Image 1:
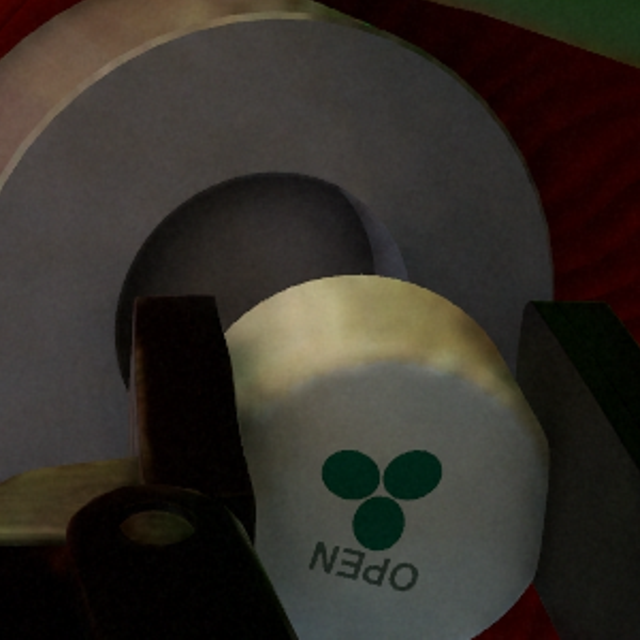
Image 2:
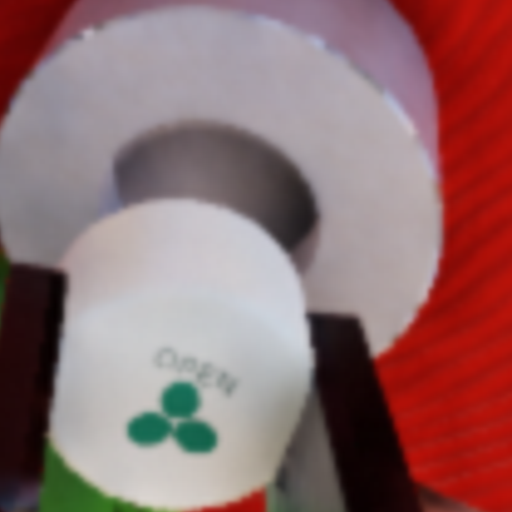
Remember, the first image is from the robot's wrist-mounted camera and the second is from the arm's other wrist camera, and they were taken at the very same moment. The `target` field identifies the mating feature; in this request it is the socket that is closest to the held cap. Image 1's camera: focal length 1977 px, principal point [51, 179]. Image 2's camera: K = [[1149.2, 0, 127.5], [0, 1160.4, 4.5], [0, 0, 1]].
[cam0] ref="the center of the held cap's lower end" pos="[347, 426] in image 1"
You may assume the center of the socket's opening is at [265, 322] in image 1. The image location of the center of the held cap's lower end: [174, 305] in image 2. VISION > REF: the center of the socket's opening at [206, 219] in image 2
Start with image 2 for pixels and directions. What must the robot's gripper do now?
Swing the held cap's back end 11° left and 5° away from the camera, pivoting on its leading end. Move the held cap 0.9 mm right and 2.9 mm away from the camera. Then push it straight in.

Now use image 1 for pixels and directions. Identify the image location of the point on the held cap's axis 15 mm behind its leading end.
[375, 501]

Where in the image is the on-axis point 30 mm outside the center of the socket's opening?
[369, 423]

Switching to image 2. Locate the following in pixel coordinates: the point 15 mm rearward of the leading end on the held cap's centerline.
[177, 390]

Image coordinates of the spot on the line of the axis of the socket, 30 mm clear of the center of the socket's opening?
[165, 367]

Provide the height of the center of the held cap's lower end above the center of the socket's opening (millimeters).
22.7 mm

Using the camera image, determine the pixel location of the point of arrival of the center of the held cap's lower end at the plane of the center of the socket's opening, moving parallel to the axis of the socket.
[204, 200]

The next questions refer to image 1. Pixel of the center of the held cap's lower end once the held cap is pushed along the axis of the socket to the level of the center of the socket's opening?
[271, 349]

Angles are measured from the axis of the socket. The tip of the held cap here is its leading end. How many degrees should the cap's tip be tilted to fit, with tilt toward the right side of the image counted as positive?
-11°

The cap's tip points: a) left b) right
b
